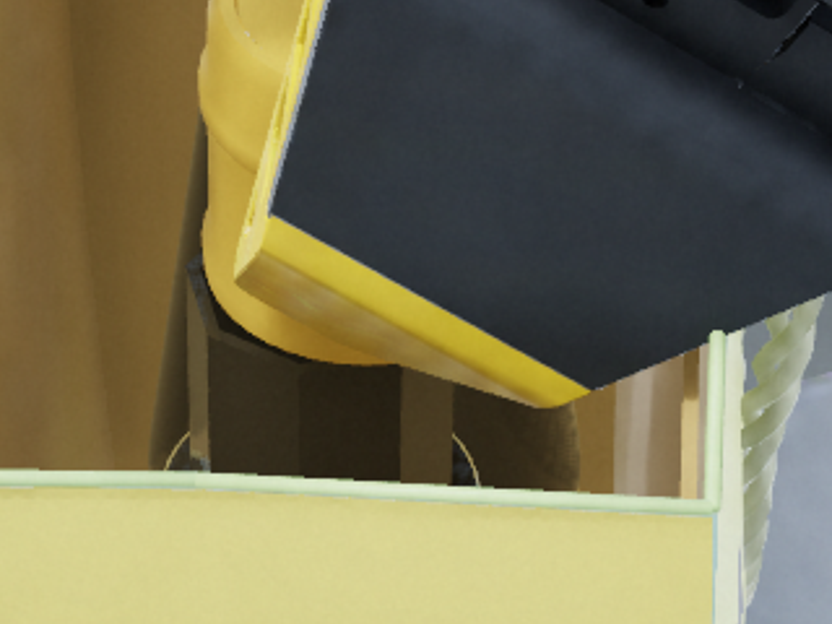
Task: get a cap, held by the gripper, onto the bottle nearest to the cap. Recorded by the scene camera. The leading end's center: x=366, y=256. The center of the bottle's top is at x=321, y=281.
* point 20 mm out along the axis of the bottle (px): x=320, y=133
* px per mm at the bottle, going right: 9.6
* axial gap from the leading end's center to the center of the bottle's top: 2.3 mm
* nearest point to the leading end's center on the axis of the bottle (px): x=321, y=264
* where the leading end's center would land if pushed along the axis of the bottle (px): x=366, y=272
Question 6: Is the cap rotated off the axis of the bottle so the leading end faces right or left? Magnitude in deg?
left, 1°
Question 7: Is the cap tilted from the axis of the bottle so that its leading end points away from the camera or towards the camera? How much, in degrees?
towards, 1°
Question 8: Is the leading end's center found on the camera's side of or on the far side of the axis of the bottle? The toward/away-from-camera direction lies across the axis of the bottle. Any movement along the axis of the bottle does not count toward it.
far side
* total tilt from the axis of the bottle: 1°
